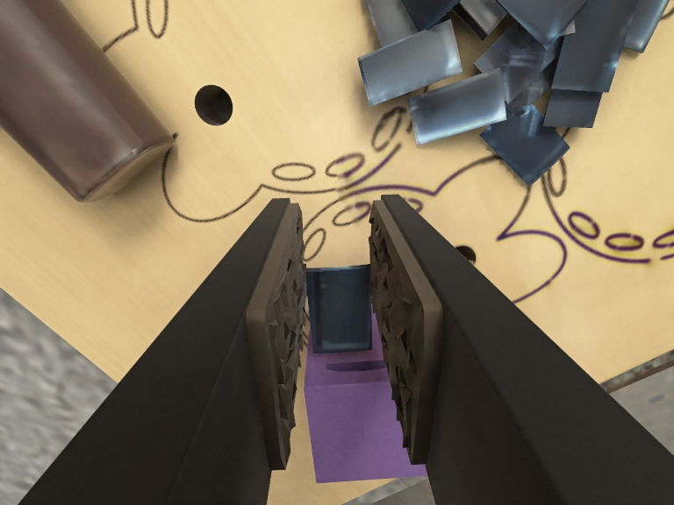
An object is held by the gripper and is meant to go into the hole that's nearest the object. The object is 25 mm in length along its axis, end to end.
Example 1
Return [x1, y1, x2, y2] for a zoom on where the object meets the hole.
[230, 230, 430, 430]
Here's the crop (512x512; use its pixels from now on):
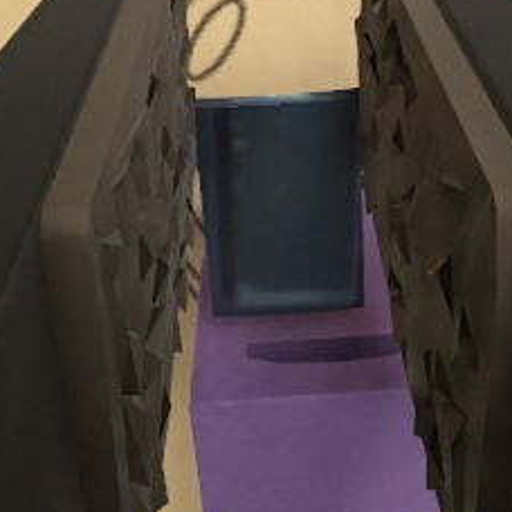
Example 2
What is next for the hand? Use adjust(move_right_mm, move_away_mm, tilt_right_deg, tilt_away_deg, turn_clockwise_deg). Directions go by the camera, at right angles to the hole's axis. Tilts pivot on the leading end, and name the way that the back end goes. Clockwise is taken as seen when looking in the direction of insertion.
adjust(4.4, -3.4, 0, 1, 0)
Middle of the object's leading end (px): [288, 310]
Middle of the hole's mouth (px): [334, 349]
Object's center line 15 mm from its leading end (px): [281, 185]
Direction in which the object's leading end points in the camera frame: [0.06, 0.92, 0.40]
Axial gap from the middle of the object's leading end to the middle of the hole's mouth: 2.4 mm
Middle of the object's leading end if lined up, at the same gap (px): [333, 331]
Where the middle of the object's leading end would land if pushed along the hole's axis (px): [290, 329]
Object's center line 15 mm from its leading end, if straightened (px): [279, 185]
